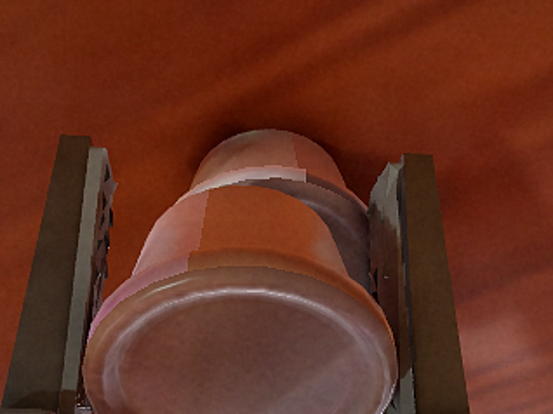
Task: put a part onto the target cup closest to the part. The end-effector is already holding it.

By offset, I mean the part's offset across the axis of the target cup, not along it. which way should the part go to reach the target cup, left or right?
right
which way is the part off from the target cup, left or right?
left
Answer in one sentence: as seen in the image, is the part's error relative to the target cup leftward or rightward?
Its error is leftward.
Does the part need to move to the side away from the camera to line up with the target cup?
Yes
